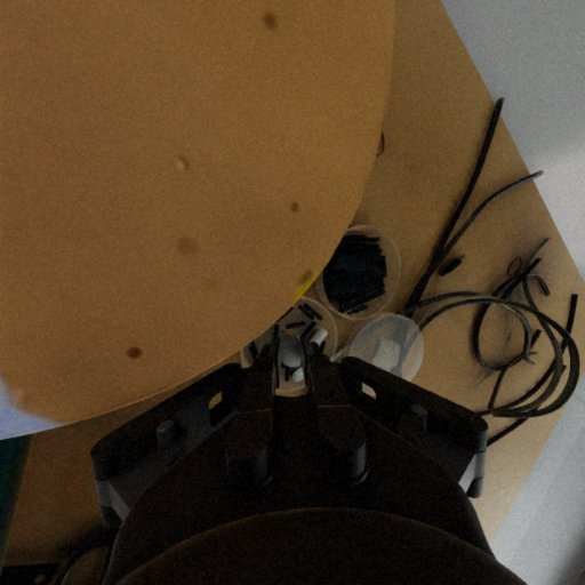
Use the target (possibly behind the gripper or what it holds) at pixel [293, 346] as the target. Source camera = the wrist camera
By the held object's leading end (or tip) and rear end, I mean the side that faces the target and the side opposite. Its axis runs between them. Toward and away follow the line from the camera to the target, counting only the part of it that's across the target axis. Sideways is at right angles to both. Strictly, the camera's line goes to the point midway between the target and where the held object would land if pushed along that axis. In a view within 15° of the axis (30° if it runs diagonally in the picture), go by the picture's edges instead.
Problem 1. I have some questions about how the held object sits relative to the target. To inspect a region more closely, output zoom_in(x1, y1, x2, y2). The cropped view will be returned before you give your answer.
zoom_in(200, 250, 380, 430)
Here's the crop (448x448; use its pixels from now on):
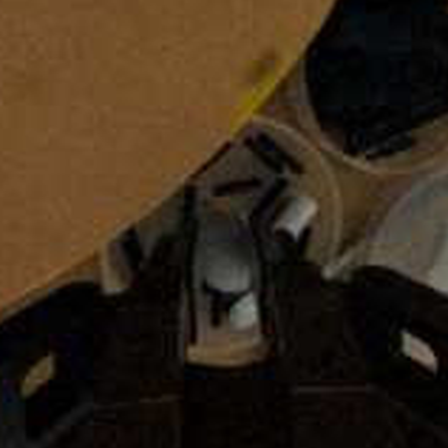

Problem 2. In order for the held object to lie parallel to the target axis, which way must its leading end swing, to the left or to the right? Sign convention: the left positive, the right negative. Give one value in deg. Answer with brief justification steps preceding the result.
Leading end at [224, 242]
10 mm back along its center line: [225, 261]
If it were straight, that would be at [233, 256]
The difference has a component of 9.1 px to the left
At about 3.09 px/mm, that's 9.1 / 3.09 = 2.9 mm
Its rear end leans asin(2.9 / 10) = 17° that way, so its leading end points to the right
=> 17

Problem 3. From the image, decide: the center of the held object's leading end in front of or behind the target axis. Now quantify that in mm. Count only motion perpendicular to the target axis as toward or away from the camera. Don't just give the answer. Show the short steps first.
Leading end at [224, 242], target at [231, 239]
Gap along the axis ≈ 3.4 mm
Pushed straight in, it lands at [221, 238]
Its miss has a component of 7.0 px toward the viewer
Scale that way ≈ 2.44 px/mm
Offset = 7.0 / 2.44 = 2.9 mm
=> 2.9 mm in front

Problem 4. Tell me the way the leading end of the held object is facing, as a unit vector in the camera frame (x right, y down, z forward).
[-0.04, -0.30, 0.95]

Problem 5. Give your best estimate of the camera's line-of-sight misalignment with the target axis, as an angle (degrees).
32
